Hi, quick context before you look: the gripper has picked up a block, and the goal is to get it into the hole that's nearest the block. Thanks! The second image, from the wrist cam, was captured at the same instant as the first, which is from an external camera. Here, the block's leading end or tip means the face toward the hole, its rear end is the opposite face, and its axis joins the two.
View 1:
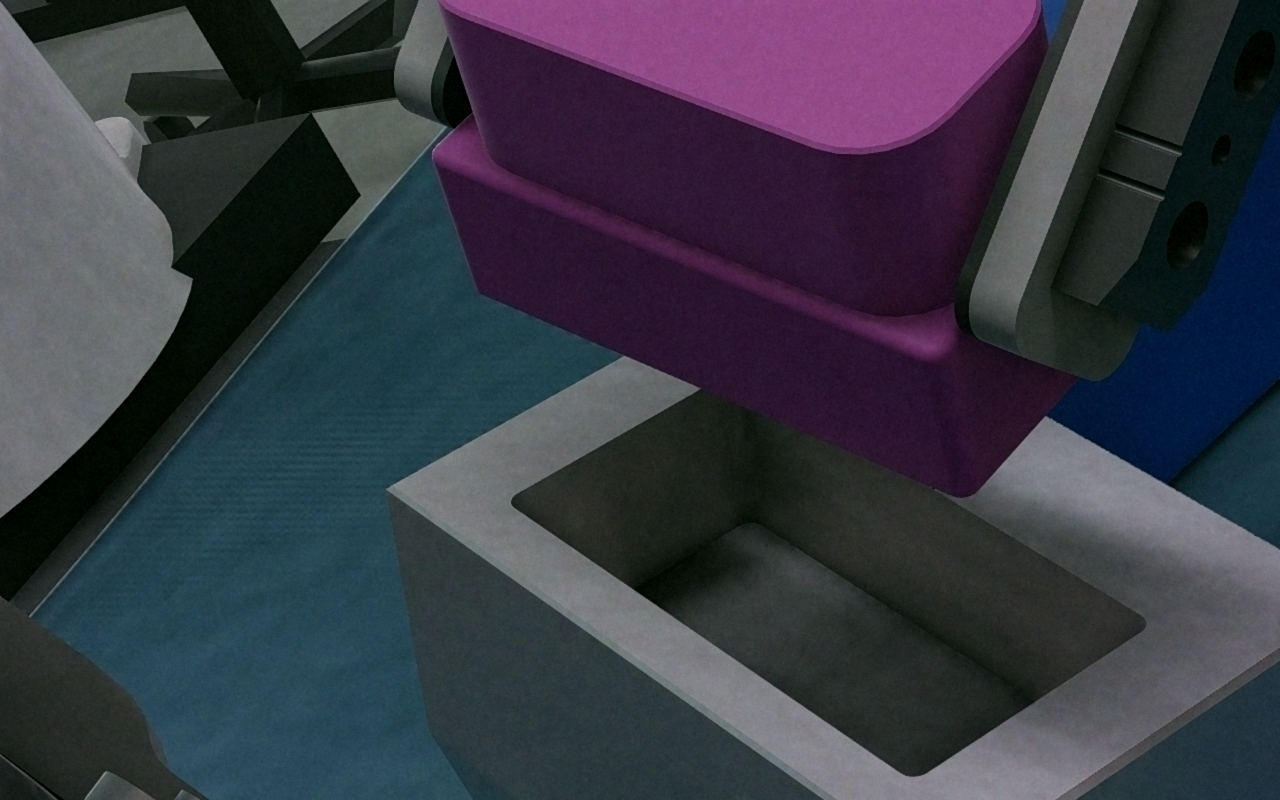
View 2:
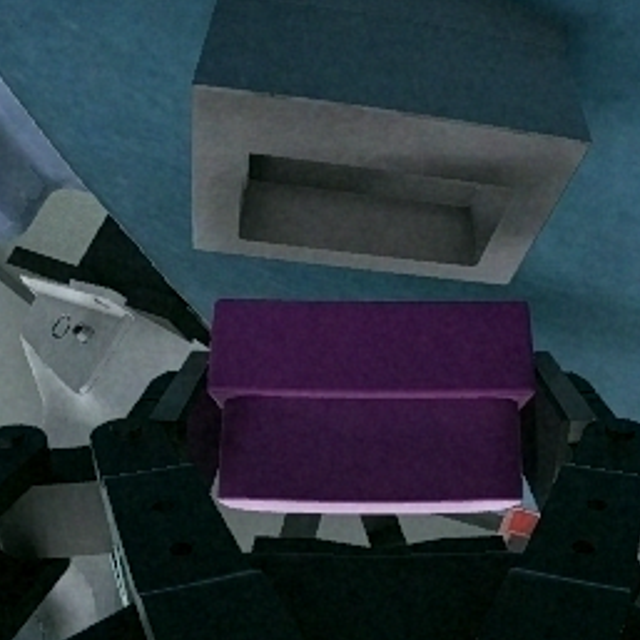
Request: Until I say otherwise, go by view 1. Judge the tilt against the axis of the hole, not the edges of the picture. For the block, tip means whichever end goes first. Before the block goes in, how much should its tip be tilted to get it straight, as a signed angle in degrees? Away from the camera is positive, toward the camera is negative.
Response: -8°

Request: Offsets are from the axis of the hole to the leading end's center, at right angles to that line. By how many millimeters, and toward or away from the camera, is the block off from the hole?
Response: 1 mm away from the camera.

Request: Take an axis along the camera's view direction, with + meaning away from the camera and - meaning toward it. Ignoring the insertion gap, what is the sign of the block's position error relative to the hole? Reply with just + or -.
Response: +

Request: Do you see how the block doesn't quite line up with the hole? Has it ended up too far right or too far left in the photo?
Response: It's ended up too far right.

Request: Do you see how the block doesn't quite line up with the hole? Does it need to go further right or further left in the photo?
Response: It needs to go further left.

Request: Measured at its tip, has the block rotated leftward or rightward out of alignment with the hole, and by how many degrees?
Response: Rightward, 7°

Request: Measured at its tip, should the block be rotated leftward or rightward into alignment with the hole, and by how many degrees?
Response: Leftward, 7°

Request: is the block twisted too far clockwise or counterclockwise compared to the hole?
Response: counterclockwise

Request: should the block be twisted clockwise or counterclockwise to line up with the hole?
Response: clockwise

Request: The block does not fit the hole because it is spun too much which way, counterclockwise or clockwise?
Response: counterclockwise
